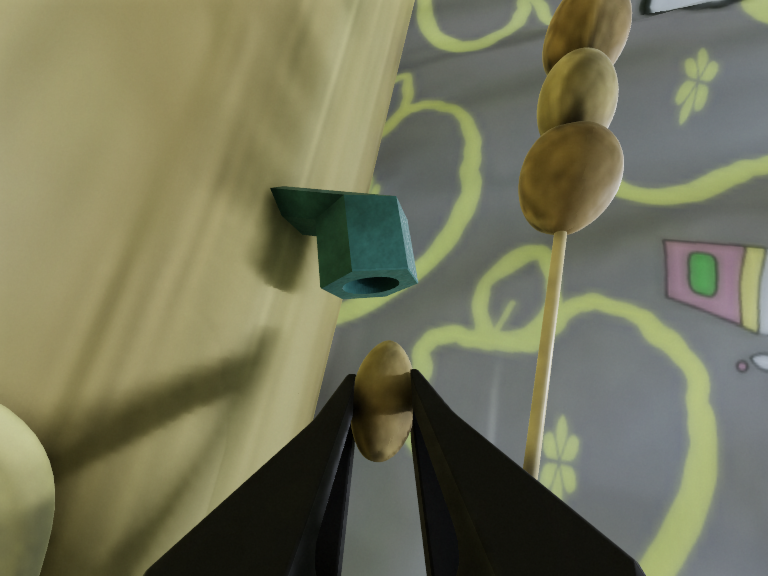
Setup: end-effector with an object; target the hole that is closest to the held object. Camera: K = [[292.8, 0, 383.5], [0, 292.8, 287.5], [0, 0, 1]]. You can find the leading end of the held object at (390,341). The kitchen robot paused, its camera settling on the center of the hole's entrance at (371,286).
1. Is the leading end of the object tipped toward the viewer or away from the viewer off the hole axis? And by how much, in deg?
20° away
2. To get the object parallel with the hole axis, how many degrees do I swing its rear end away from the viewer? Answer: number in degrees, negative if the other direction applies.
+20
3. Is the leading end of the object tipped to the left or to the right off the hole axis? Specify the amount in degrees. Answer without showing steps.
13° right
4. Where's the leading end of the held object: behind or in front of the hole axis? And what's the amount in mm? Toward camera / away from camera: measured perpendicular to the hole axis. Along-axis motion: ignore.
4.9 mm behind
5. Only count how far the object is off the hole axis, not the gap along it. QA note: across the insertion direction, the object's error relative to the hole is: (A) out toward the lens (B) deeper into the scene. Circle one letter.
B
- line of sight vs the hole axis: 72°
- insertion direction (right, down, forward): [-0.13, -0.95, 0.29]
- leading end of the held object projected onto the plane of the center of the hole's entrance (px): (383,288)
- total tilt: 24°
